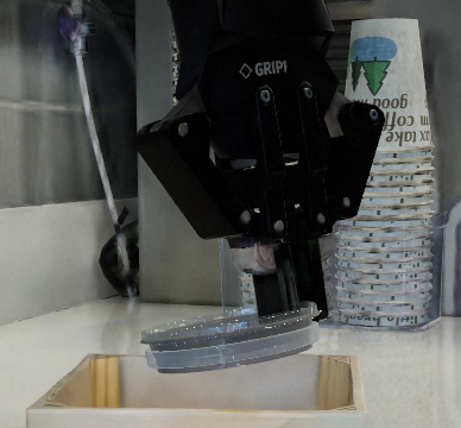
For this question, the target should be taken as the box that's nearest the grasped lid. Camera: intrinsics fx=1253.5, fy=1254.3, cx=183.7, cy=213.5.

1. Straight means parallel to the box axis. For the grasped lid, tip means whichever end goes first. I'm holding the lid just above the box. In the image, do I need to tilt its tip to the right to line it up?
No

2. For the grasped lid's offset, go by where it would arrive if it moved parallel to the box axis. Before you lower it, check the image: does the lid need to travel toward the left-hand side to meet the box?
Yes

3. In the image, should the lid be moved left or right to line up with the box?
Left

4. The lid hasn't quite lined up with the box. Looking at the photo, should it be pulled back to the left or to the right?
It should be pulled back to the left.

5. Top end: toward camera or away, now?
away

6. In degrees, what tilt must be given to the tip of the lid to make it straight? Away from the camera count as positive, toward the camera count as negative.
+4°

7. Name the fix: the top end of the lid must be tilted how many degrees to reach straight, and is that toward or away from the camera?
4 degrees toward the camera
